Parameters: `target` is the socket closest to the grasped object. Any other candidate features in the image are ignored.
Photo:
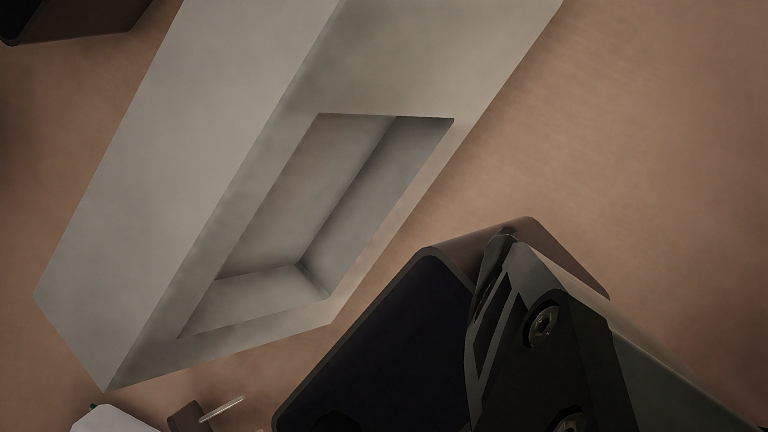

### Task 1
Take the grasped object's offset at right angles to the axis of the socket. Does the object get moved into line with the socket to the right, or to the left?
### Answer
right
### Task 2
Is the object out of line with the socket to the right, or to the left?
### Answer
left
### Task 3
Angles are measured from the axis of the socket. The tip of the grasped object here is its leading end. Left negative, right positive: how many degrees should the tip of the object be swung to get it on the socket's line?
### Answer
-2°
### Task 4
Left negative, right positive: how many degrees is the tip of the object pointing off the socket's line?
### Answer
2°
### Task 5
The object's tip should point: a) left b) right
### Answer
a
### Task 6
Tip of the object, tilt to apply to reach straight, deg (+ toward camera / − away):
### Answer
-5°
